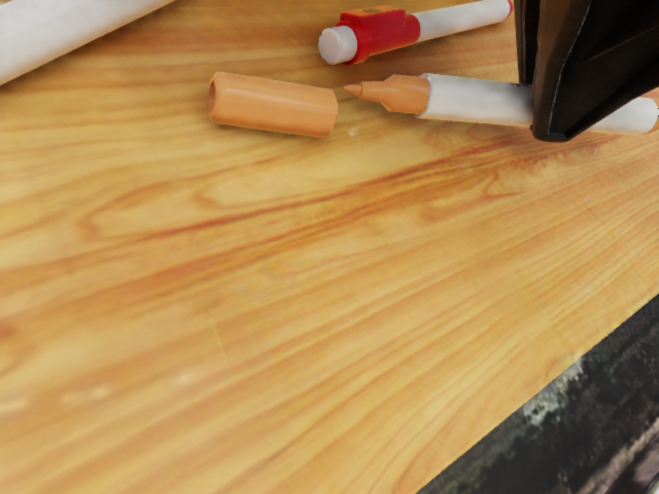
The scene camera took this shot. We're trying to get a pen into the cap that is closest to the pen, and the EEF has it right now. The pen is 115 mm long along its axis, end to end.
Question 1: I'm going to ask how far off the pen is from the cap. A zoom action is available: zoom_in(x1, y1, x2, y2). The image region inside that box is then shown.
zoom_in(290, 20, 470, 200)
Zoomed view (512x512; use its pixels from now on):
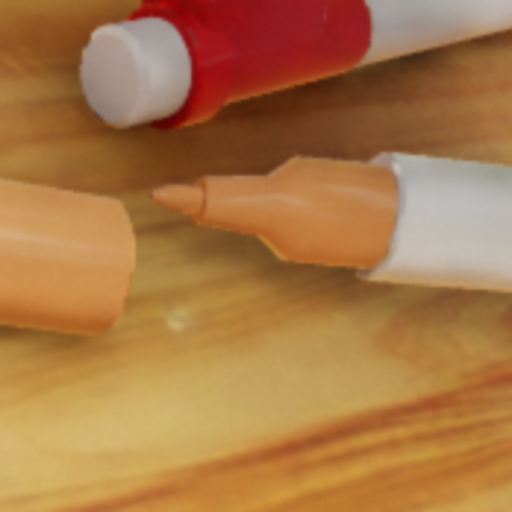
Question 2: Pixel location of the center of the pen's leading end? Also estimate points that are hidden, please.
[150, 195]
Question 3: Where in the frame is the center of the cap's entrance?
[107, 268]
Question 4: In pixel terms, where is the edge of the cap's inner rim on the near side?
[131, 274]
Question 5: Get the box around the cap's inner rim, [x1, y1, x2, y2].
[83, 209, 133, 326]
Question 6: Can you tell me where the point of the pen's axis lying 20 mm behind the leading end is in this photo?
[336, 213]
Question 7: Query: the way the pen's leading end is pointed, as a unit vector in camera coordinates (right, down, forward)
[-0.95, 0.01, -0.30]
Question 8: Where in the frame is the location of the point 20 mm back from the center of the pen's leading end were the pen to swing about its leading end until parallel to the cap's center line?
[321, 225]
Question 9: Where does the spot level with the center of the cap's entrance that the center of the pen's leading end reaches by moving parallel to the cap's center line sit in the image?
[100, 186]
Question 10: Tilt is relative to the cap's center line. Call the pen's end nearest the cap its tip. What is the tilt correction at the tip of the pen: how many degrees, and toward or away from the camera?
8° toward the camera
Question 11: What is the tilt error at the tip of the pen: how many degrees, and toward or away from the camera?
8° away from the camera
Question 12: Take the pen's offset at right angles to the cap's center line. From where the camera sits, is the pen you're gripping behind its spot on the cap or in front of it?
Behind
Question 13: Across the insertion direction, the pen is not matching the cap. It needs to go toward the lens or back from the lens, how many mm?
Toward the lens, 4.4 mm.
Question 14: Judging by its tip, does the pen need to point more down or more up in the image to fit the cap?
up
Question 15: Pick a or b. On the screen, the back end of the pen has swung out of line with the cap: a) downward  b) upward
b
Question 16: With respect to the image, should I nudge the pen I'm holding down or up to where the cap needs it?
down
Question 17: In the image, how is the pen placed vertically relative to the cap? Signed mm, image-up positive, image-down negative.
+7.3 mm
